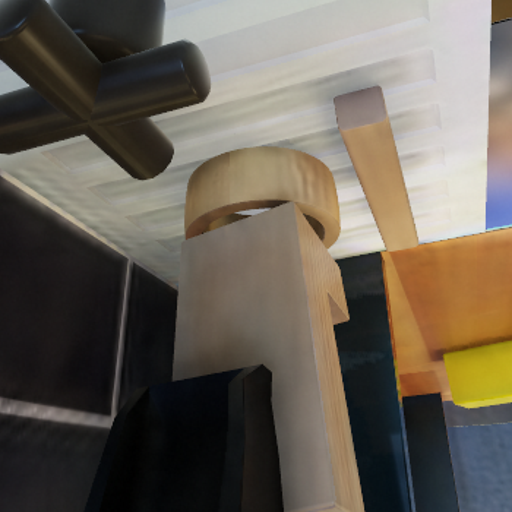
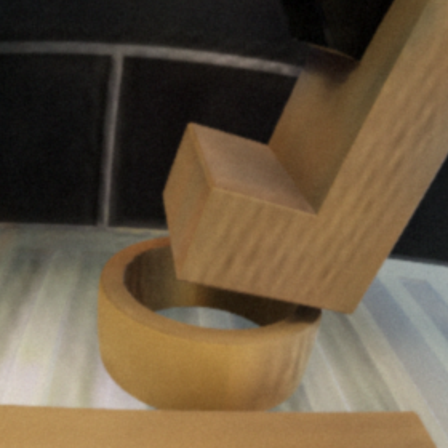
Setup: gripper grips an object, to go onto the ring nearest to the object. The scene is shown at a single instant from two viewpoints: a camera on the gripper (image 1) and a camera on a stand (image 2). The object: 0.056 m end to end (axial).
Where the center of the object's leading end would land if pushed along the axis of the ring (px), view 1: x=263, y=227

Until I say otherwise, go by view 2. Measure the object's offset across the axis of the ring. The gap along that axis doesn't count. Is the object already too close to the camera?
Yes

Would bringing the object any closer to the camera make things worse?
Yes
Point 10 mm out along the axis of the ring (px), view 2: x=221, y=228
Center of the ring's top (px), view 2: x=213, y=281
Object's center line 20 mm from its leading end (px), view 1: x=270, y=332
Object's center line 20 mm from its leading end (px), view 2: x=300, y=145

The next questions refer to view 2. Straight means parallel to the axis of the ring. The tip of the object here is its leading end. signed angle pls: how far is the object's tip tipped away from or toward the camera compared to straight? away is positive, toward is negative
+3.0°
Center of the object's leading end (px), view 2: x=251, y=251

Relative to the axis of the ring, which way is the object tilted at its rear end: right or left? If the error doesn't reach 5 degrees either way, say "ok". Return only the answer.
Right

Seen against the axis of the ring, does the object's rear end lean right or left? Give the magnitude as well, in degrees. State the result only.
11.9 degrees right
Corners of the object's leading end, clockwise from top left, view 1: x=180, y=240, x=293, y=199, x=339, y=267, x=240, y=299
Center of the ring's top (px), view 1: x=263, y=237
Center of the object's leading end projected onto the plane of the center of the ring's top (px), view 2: x=244, y=288
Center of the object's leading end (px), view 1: x=264, y=254
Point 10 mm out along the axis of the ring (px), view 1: x=265, y=274

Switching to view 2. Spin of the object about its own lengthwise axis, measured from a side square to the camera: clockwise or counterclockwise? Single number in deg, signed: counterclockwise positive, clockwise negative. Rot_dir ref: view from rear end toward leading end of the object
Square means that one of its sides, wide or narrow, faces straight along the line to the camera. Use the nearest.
24.1

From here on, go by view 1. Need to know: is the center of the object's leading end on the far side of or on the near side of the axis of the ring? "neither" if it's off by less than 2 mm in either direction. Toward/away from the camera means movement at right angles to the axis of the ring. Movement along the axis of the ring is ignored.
Near side

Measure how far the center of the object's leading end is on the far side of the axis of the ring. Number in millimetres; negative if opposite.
-6

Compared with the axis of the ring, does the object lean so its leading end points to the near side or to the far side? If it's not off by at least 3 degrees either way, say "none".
Far side
